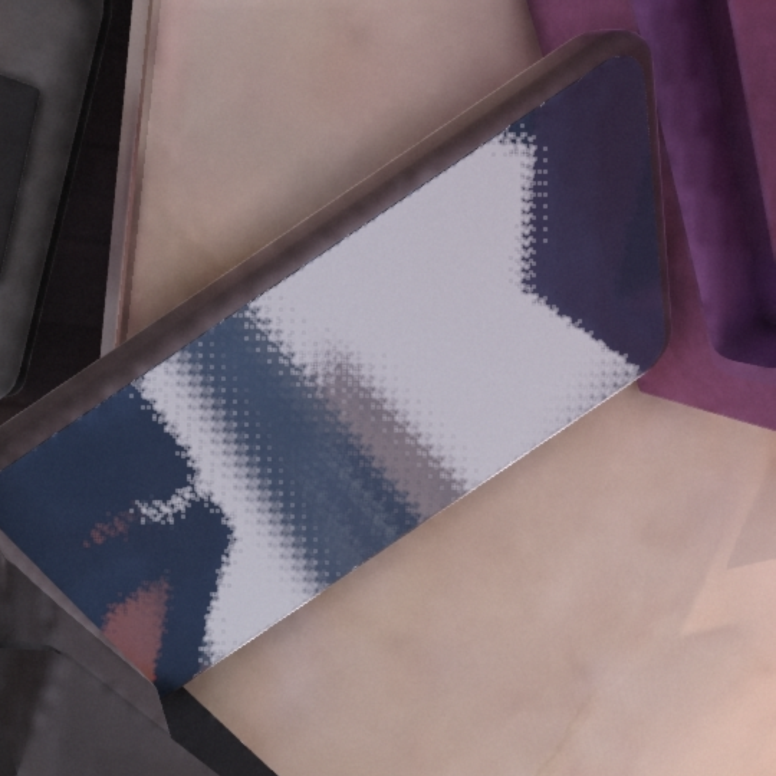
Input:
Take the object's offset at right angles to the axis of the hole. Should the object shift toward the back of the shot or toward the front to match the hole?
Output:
Toward the front
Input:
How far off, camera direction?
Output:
10.6 mm too far from the camera.
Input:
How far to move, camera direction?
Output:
10.6 mm toward the camera.
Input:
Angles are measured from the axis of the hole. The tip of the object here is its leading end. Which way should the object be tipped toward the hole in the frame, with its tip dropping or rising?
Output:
dropping
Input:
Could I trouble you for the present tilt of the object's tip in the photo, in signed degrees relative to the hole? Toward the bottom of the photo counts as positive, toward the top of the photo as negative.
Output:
-3°
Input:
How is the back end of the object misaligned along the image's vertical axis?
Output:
Tilted down
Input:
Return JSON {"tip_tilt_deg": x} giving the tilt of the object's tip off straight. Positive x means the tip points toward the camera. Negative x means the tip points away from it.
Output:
{"tip_tilt_deg": 3}
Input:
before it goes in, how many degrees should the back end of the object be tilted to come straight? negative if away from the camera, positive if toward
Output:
+3°
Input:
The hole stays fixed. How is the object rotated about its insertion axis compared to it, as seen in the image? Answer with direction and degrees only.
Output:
clockwise 14 degrees
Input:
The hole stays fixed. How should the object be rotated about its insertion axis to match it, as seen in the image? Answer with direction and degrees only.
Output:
counterclockwise 14 degrees
